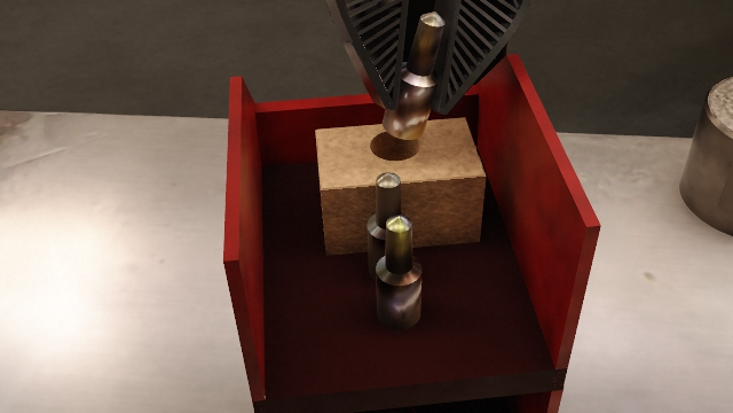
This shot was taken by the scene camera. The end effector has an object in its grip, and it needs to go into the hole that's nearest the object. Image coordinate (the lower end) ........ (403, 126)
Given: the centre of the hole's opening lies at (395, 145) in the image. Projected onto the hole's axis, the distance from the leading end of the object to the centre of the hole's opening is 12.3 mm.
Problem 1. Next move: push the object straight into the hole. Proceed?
No. Tilt the object's top 13 degrees left, pivoting on its lower end. Move the object 2.8 mm left and 5.5 mm away from the camera. Then push it straight in.
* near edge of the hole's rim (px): (395, 161)
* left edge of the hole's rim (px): (370, 145)
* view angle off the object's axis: 56 degrees
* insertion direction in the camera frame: [0.03, 0.75, 0.66]
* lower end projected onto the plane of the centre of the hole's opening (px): (403, 154)
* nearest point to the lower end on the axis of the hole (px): (395, 117)
